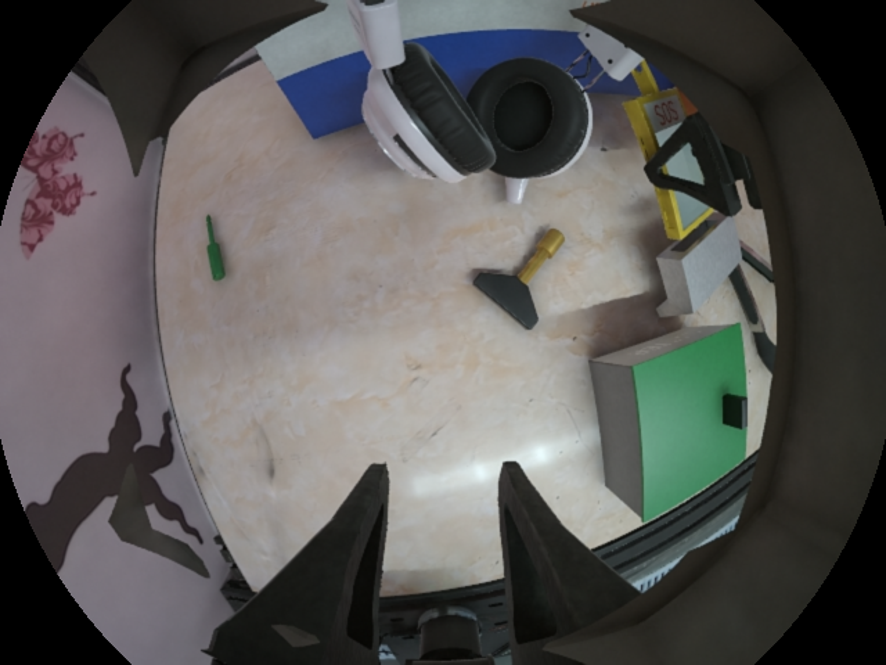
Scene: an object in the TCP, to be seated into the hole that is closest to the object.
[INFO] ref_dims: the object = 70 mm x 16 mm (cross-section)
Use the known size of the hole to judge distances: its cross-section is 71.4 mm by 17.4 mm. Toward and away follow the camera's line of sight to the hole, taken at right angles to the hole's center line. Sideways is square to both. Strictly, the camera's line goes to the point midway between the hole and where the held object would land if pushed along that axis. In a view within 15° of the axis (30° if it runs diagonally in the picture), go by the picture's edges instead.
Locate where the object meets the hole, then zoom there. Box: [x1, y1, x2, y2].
[540, 40, 820, 320]
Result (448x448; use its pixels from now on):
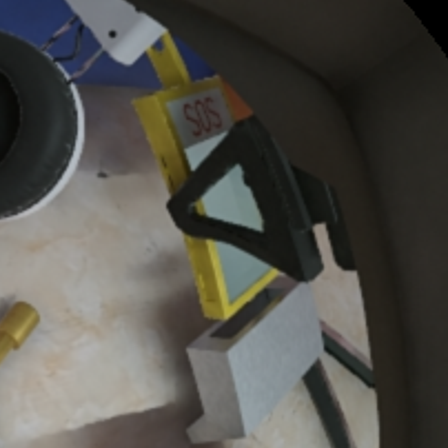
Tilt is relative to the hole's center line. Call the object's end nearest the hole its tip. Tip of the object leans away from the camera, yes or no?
Yes
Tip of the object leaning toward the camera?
No
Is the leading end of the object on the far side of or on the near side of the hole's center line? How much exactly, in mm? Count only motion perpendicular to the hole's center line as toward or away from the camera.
Can't tell exactly from this view: somewhere between 5.0 mm to the near side and 11.0 mm to the far side. A closer look or another angle would help.
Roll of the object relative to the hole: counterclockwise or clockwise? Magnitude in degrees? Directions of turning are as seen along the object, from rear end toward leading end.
1° counterclockwise
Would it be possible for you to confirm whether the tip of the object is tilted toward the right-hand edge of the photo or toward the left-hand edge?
It is tilted toward the left-hand edge.
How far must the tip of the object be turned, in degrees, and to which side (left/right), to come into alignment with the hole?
5 degrees, right
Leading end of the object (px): (244, 294)
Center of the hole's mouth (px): (250, 311)
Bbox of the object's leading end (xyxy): [203, 271, 279, 321]
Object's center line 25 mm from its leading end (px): (234, 253)
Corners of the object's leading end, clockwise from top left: (203, 317), (258, 271), (279, 274), (226, 321)
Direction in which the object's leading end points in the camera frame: [0.49, 0.77, 0.41]
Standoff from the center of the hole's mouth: 9.5 mm
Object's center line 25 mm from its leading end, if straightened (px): (231, 253)
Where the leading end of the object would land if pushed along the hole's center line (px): (248, 309)
